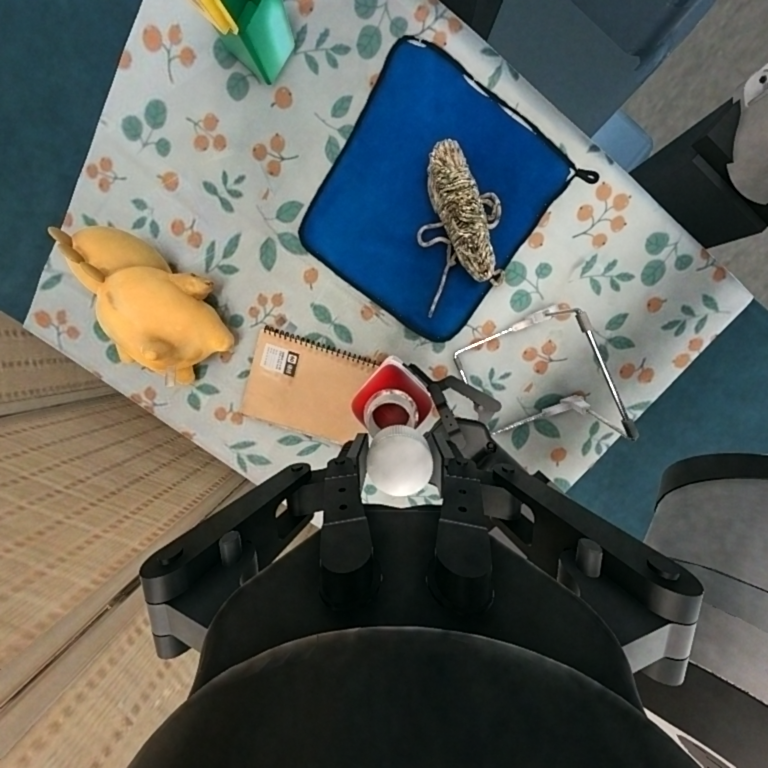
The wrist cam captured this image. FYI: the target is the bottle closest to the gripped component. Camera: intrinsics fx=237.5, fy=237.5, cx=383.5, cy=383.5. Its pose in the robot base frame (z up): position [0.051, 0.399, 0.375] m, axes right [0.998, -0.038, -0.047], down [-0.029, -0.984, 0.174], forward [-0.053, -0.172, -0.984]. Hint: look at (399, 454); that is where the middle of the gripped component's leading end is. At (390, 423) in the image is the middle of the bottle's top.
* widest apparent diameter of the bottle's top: 49 px
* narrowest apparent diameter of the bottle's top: 46 px
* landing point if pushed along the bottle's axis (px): (398, 450)
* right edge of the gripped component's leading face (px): (430, 455)
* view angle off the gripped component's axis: 25 deg
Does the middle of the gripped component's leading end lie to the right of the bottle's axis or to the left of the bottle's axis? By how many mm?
6.2 mm right
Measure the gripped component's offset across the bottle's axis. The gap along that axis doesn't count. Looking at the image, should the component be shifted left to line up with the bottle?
Yes
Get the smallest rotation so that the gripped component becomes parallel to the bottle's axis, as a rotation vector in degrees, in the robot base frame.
[1, 0, 0]
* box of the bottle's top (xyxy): [366, 400, 414, 446]
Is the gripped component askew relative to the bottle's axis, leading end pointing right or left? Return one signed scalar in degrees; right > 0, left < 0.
0
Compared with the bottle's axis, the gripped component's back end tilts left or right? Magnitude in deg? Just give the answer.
0 deg
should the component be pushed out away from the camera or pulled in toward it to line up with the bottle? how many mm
pulled in toward the camera, 19.2 mm
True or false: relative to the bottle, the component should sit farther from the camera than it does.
False
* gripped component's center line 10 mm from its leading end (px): (399, 461)
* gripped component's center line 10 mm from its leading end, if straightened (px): (399, 461)
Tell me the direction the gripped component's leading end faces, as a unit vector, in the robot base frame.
[0.01, -0.02, -1.00]
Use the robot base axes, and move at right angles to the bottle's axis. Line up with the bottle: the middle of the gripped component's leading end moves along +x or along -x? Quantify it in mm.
5.5 mm -x
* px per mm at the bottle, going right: 1.5
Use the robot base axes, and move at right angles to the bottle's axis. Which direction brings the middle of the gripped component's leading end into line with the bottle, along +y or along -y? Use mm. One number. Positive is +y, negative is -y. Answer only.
+19.4
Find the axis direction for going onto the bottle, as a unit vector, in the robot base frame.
[0.00, 0.00, -1.00]
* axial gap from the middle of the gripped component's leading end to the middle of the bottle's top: 6.3 mm
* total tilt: 1 deg
